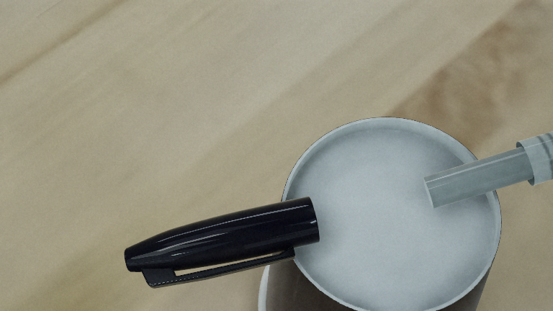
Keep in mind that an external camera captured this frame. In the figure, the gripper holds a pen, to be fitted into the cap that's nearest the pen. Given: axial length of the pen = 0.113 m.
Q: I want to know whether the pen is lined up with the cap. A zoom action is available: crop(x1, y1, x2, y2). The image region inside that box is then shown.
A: crop(253, 11, 553, 311)
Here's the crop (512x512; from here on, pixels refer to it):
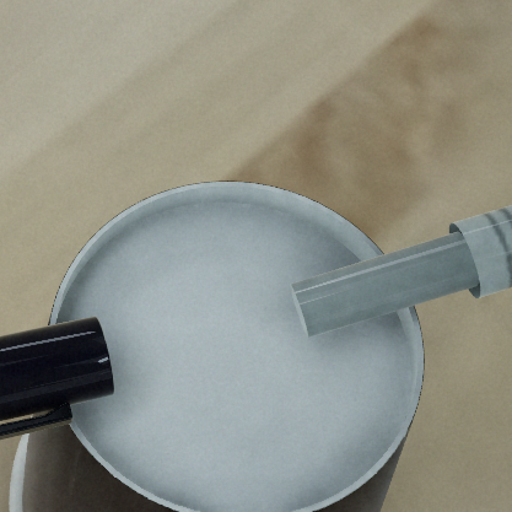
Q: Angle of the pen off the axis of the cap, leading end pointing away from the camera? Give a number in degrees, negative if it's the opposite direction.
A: 11
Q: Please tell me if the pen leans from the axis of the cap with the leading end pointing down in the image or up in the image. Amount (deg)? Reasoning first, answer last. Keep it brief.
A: Leading end at (299, 310)
30 mm back along its center line: (486, 252)
If it were straight, that would be at (479, 271)
The difference has a component of 16.3 px up in the image
At about 6.38 px/mm, that's 16.3 / 6.38 = 2.6 mm
Its back end leans asin(2.6 / 30) = 5° that way, so its leading end points down in the image
Answer: down, 5°
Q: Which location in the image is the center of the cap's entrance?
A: (105, 355)
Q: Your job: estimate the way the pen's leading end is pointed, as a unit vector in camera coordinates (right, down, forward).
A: [-0.95, 0.31, 0.11]
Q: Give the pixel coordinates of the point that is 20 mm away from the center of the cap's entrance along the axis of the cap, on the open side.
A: (227, 328)
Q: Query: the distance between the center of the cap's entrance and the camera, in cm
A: 18.9 cm
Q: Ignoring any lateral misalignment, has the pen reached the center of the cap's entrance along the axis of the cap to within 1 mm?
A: no
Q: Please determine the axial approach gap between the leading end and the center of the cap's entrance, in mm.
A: 31.4 mm
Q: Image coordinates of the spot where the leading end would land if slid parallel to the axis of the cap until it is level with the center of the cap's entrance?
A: (105, 353)
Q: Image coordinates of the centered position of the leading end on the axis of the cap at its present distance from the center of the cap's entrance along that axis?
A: (297, 313)
